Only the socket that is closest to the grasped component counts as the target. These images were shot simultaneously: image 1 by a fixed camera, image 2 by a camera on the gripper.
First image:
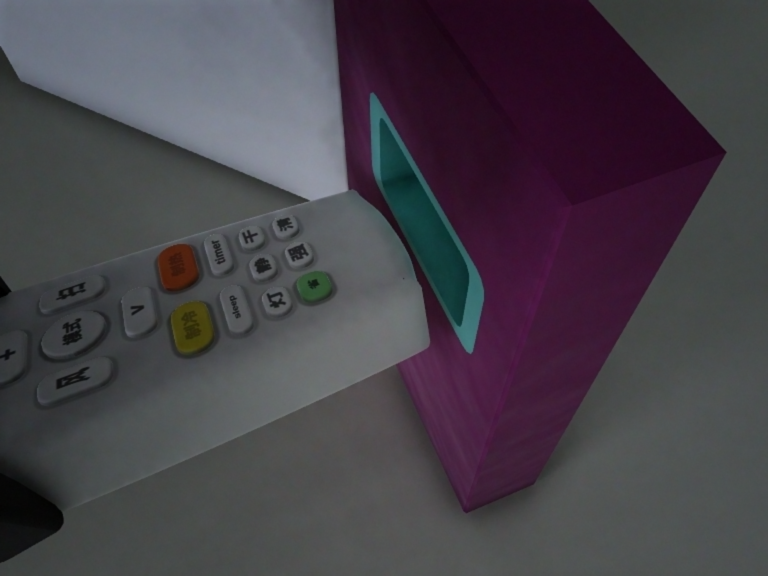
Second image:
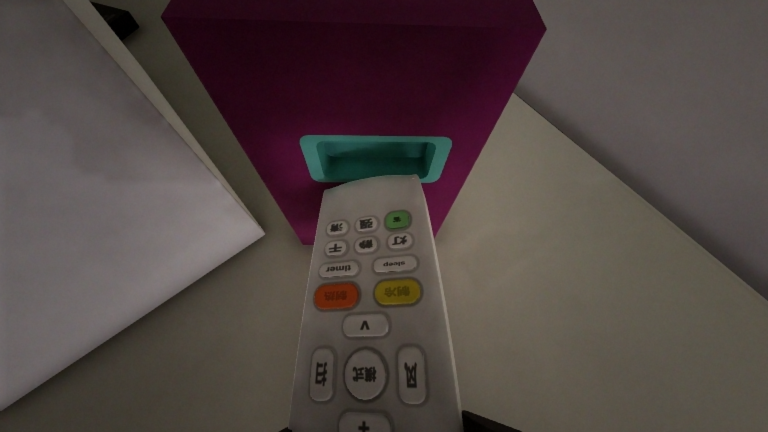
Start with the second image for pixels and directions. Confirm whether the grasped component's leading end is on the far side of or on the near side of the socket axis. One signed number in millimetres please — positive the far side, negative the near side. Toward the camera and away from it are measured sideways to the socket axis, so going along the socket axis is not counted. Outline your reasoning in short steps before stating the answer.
The second image: leading end at (375, 188), socket at (376, 161)
The first image: leading end at (401, 260), socket at (419, 221)
Let g be the gap along the axis, d the offset away from the second image's camera, and s the offset to the right in the second image
s ≈ -0.4 mm
In the second image it looks 10.5 mm out along the axis: 0.79 g + 0.62 d = 10.5
In the first image it looks 6.8 mm across the axis (down is positive): 0.59 d + 0.81 s = 6.8
Solving: g = 3.8 mm, d = 12.1 mm
Final answer: +12.1
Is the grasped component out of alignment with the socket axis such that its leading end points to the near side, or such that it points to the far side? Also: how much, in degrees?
Near side, 2°
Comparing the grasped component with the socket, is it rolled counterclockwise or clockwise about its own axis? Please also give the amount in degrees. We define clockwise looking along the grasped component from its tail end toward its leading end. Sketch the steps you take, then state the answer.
Across its leading end, its midline runs from (344, 193) to (408, 182)
Matched to the socket, that would run from (341, 187) to (408, 188)
So it's rolled about 18° counterclockwise
Final answer: Counterclockwise, 18°
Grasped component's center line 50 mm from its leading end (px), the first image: (173, 343)
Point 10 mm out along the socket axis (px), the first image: (373, 236)
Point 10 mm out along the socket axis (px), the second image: (376, 184)
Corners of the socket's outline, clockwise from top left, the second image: (314, 140), (437, 142), (426, 179), (324, 178)
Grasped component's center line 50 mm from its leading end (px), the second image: (376, 317)
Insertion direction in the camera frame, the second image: [-0.02, -0.89, 0.45]
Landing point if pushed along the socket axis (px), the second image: (375, 180)
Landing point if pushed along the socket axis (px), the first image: (417, 255)
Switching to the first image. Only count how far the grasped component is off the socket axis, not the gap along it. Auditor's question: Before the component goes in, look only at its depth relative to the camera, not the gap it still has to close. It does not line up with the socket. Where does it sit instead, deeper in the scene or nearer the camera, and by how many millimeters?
Deeper in the scene, 10.3 mm
